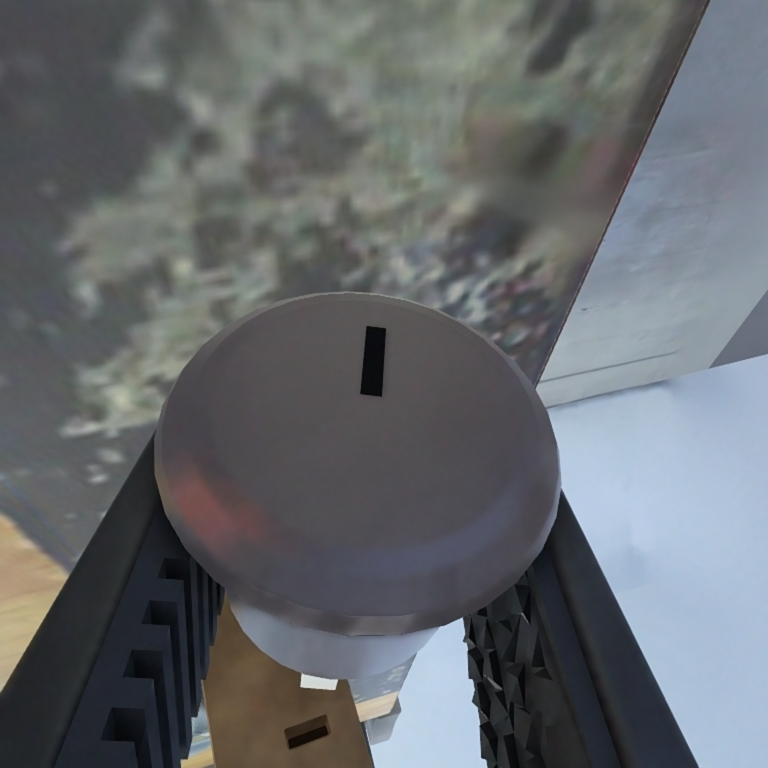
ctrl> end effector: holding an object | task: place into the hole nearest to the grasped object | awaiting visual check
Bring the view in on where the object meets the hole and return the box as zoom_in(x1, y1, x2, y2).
zoom_in(230, 588, 410, 768)
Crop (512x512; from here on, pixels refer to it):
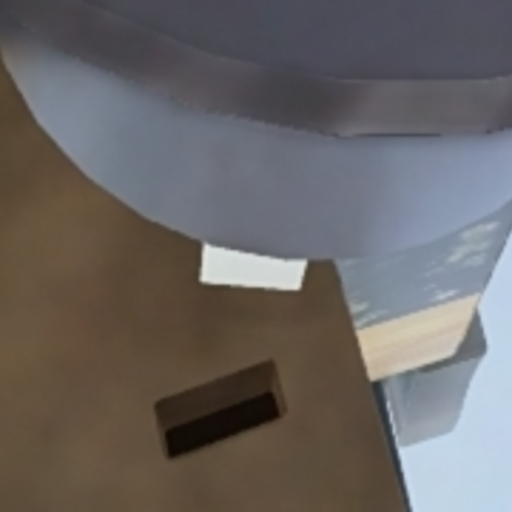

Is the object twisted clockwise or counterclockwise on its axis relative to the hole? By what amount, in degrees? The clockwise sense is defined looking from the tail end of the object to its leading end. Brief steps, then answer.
Across its leading end, its midline runs from (201, 268) to (300, 276)
Matched to the hole, that would run from (202, 288) to (299, 256)
So it's rolled about 22° clockwise
Answer: 22° clockwise

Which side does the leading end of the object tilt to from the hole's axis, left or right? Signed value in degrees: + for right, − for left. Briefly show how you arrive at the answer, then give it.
Leading end at (251, 272)
30 mm back along its center line: (277, 133)
If it were straight, that would be at (248, 172)
The difference has a component of 26.7 px right
At about 17.1 px/mm, that's 26.7 / 17.1 = 1.6 mm
Its tail end leans asin(1.6 / 30) = 3° that way, so its leading end points left
Answer: -3

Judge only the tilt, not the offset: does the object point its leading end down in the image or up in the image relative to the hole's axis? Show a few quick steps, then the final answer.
Leading end at (251, 272)
30 mm back along its center line: (277, 133)
If it were straight, that would be at (248, 172)
The difference has a component of 39.9 px up in the image
At about 18.11 px/mm, that's 39.9 / 18.11 = 2.2 mm
Its tail end leans asin(2.2 / 30) = 4° that way, so its leading end points down in the image
Answer: down

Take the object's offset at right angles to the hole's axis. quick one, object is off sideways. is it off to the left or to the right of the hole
to the right

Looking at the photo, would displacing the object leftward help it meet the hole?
Yes

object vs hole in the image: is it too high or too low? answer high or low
high

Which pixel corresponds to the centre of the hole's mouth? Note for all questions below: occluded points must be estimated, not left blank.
(220, 408)

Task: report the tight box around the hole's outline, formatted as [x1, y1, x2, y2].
[152, 357, 288, 461]

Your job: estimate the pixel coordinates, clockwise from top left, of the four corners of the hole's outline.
(152, 402), (274, 357), (288, 414), (164, 461)

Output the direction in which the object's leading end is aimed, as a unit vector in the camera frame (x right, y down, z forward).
[-0.13, 0.65, 0.75]

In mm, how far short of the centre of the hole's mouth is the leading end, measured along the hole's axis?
Hard to tell when looking along the axis: roughly 0 to 8 mm. A look from the side would settle it.

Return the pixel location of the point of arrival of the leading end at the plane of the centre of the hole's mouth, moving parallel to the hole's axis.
(251, 281)
